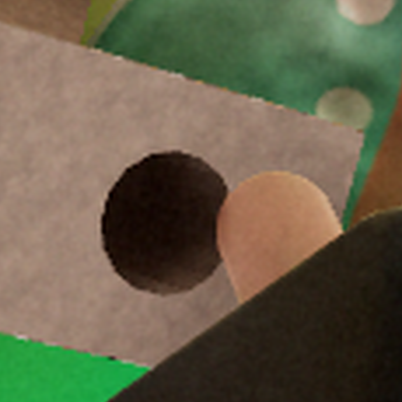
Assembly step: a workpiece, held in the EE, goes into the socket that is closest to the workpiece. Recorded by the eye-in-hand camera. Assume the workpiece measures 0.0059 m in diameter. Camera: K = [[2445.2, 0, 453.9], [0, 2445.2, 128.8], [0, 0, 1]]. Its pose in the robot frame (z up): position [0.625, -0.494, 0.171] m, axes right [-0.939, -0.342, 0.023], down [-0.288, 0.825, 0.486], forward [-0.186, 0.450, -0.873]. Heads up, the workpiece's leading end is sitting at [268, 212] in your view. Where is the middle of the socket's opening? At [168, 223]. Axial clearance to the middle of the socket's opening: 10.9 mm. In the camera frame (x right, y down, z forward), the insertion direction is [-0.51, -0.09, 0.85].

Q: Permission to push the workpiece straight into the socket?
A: Not yet. Swing the workpiece's tail end 20 degrees toward the top of the picture and 10 degrees further from the camera, pivoting on its leading end. Shift the workpiece 0.2 cm toward the bottom of the picture. Then slide it straight in.

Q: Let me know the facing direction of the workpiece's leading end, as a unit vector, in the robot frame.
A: [0.17, 0.18, -0.97]

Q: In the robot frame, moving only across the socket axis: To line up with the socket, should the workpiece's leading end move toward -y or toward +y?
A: +y

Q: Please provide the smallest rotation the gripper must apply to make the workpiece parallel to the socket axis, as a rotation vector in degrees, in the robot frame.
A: [19, -12, 1]
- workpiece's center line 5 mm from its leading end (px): [286, 254]
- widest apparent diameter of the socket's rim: 146 px
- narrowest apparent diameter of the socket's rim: 130 px
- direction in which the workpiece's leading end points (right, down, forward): [-0.25, -0.37, 0.89]
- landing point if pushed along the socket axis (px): [178, 189]
